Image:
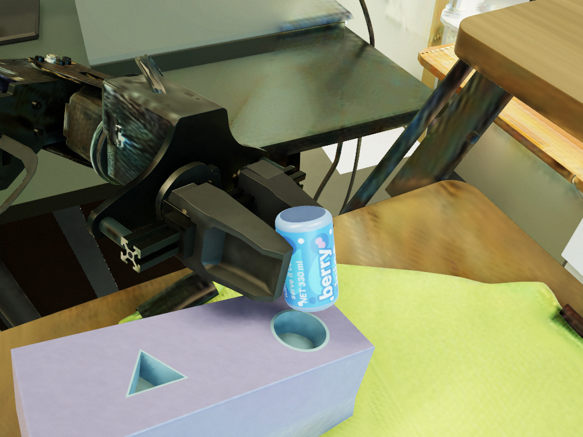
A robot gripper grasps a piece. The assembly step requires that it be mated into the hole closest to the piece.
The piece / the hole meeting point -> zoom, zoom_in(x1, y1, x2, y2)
zoom_in(180, 180, 410, 410)
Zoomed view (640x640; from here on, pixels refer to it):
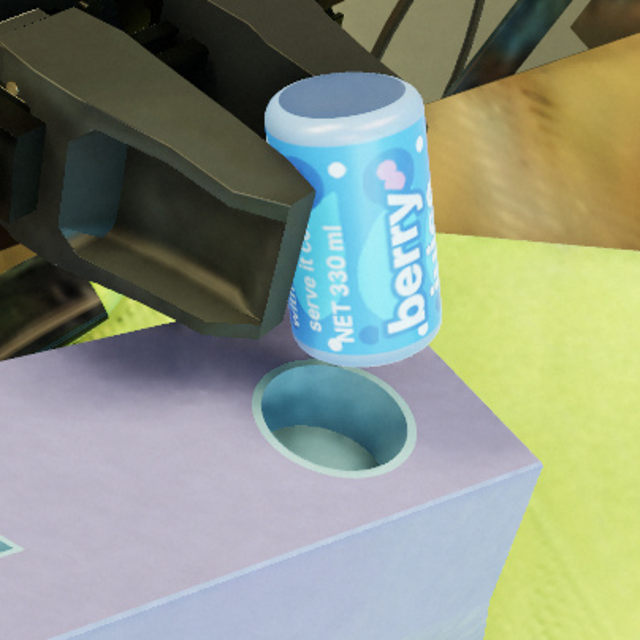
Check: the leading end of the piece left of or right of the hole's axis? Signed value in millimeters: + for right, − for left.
+1
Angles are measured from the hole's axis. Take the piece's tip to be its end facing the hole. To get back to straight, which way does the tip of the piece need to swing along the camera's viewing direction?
Away from the camera
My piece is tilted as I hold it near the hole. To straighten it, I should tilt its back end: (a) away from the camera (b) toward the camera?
b
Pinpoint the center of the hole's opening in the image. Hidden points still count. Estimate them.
(334, 415)
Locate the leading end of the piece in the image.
(368, 337)
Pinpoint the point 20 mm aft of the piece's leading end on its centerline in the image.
(353, 210)
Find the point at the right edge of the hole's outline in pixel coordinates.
(407, 438)
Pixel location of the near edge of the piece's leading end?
(354, 375)
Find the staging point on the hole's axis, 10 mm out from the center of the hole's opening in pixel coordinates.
(349, 363)
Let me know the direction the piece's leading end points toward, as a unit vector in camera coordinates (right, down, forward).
[0.11, 0.93, 0.34]
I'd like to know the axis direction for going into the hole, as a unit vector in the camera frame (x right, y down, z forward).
[-0.21, 0.86, 0.47]
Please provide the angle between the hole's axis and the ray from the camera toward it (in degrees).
50
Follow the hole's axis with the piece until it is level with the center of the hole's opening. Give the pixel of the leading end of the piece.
(343, 421)
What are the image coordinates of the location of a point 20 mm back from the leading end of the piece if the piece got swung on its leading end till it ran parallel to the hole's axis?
(401, 222)
